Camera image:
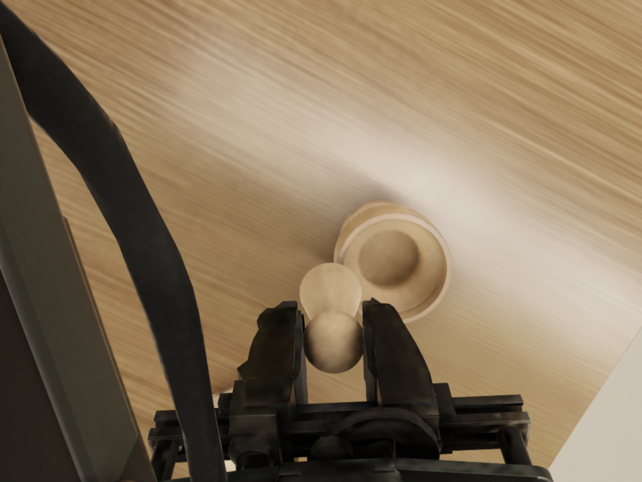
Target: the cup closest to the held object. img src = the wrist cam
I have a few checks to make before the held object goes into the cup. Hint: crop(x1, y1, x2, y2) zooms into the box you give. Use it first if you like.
crop(220, 142, 560, 482)
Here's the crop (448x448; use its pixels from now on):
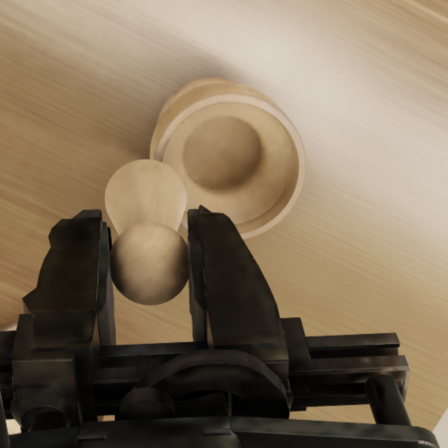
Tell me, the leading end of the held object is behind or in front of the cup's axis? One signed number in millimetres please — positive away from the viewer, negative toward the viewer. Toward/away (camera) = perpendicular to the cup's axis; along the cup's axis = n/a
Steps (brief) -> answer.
Leading end at (145, 198), cup at (230, 169)
Gap along the axis ≈ 5.2 mm
Pushed straight in, it lands at (145, 193)
Its miss has a component of 3.7 px away from the viewer
Scale that way ≈ 3.09 px/mm
Offset = 3.7 / 3.09 = 1.2 mm
=> 1.2
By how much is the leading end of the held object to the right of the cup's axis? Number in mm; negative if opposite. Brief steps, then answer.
Leading end at (145, 198), cup at (230, 169)
Gap along the axis ≈ 5.2 mm
Pushed straight in, it lands at (145, 193)
Its miss has a component of 88.0 px to the left
Scale that way ≈ 3.22 px/mm
Offset = 88.0 / 3.22 = 27.3 mm
=> -27.3
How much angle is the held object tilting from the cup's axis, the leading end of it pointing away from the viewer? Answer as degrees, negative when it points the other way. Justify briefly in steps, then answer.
If it were straight, the held object would be seen about 17° from end-on
It's seen about 19° from end-on
Its tail end leans 19 - 17 = 2° away from the viewer, so its leading end points toward the viewer
=> -2
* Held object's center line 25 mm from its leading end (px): (147, 227)
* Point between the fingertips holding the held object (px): (149, 245)
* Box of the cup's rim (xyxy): [161, 102, 298, 233]
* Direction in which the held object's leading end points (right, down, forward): [-0.01, -0.23, 0.97]
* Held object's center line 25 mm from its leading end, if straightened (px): (147, 225)
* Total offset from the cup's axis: 27.3 mm
